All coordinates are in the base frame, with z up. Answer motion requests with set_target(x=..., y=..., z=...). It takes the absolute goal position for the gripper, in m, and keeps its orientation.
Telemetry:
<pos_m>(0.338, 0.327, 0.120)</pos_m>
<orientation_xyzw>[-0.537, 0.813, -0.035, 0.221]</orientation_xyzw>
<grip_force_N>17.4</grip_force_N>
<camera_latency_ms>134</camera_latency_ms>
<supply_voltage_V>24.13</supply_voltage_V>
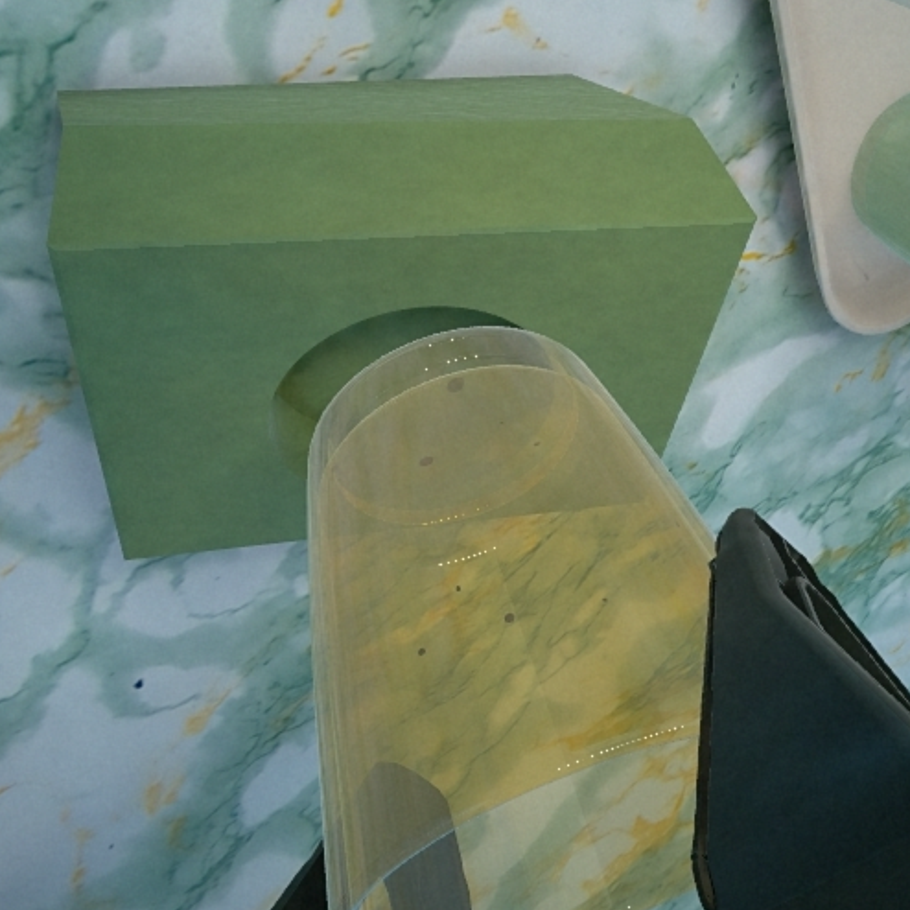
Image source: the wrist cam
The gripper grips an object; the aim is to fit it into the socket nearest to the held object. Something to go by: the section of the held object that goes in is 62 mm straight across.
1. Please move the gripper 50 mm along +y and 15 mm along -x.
set_target(x=0.323, y=0.377, z=0.120)
